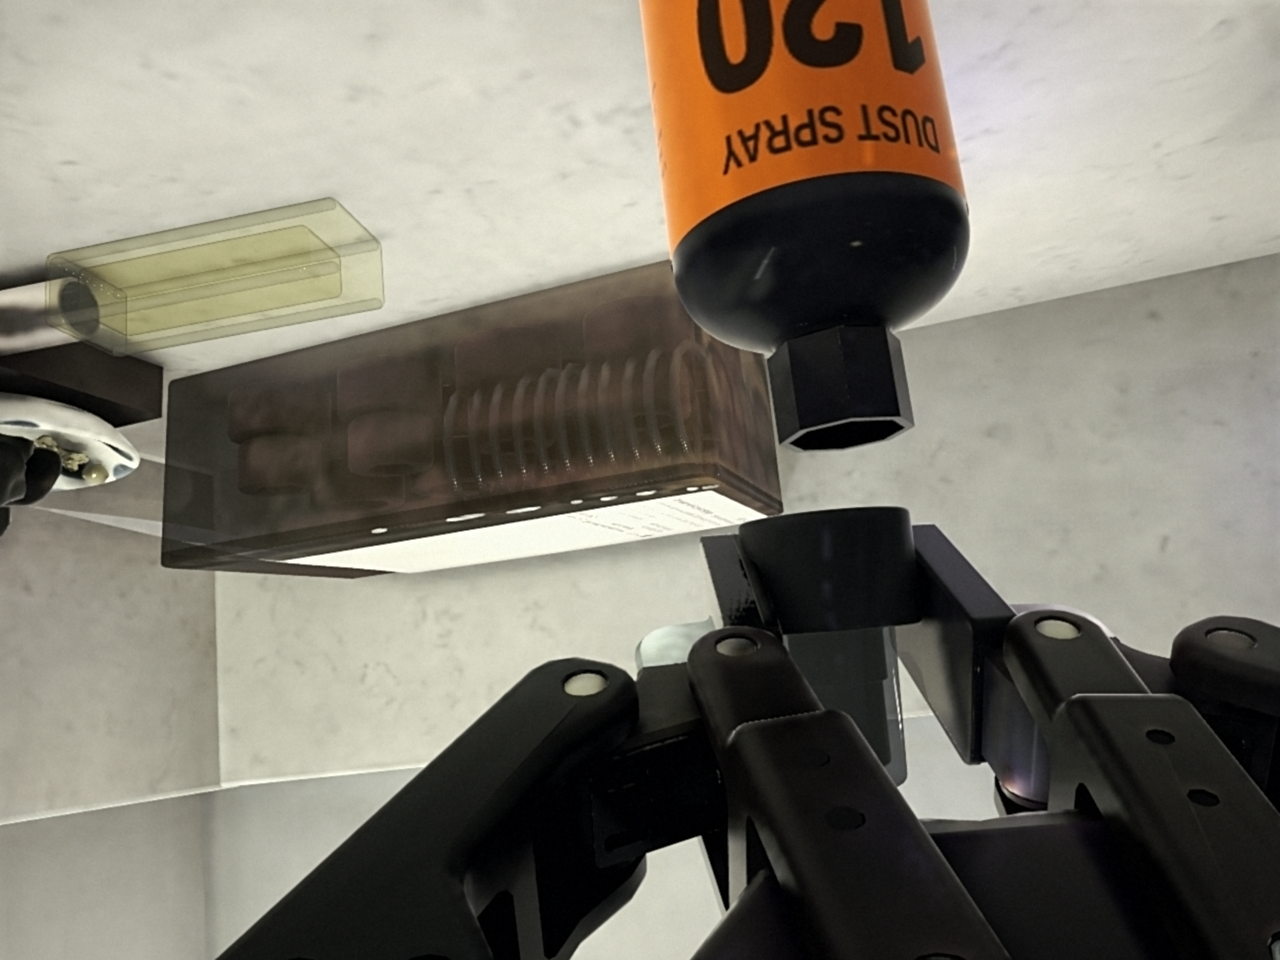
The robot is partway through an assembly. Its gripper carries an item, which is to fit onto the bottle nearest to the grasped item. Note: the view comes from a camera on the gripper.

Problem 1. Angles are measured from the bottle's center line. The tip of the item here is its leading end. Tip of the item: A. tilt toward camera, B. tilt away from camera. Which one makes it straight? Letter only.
B
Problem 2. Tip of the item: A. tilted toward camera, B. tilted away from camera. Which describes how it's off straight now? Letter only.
A
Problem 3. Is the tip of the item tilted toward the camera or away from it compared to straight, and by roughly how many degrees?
Toward the camera, 4.4°
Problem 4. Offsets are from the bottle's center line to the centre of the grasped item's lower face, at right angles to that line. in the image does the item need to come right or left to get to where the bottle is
right
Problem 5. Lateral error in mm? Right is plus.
-5.4 mm
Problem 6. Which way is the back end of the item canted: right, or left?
It's canted left.
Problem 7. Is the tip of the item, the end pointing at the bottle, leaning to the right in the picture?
Yes
